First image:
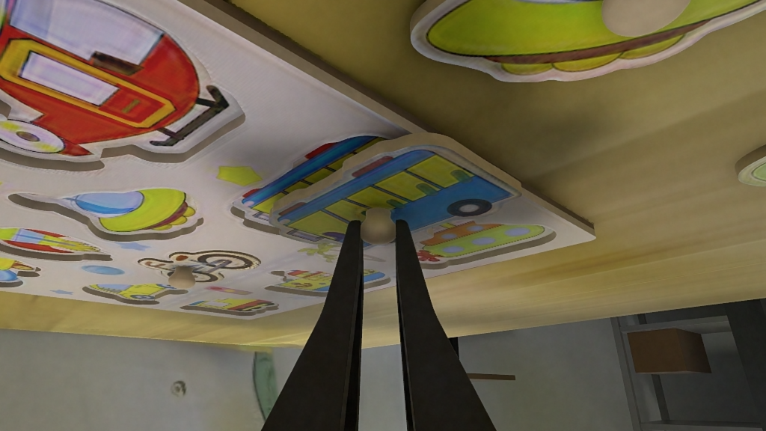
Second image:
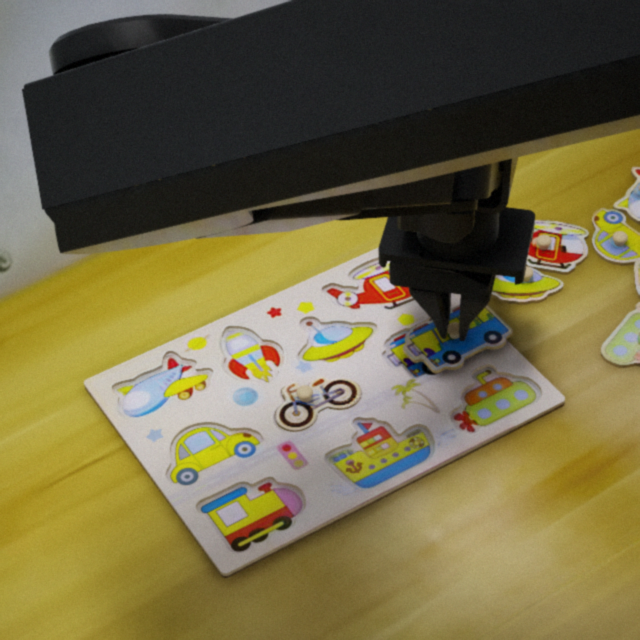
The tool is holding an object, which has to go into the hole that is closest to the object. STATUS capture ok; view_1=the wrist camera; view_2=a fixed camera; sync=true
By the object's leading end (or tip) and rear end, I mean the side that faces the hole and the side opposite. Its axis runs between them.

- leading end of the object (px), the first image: [379, 204]
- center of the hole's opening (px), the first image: [337, 204]
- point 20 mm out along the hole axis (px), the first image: [335, 262]
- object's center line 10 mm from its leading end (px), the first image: [379, 233]
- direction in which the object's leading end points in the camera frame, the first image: [0.00, -0.92, 0.39]
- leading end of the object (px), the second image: [455, 339]
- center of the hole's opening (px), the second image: [435, 343]
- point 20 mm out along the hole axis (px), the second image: [435, 325]
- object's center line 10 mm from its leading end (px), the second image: [455, 330]
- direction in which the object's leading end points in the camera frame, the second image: [0.05, 0.70, 0.71]
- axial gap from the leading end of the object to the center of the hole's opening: 2.4 mm
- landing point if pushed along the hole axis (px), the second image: [455, 341]
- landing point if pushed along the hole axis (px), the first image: [379, 197]
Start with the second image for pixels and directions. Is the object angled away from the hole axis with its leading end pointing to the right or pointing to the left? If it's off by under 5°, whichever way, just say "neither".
neither
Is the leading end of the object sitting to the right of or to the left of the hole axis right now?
right
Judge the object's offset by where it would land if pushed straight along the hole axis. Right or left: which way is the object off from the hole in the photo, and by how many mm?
Right, 14.9 mm
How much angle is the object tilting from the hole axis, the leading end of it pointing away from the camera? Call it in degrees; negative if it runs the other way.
0
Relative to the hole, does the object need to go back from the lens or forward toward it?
Forward toward the lens, 2.4 mm.
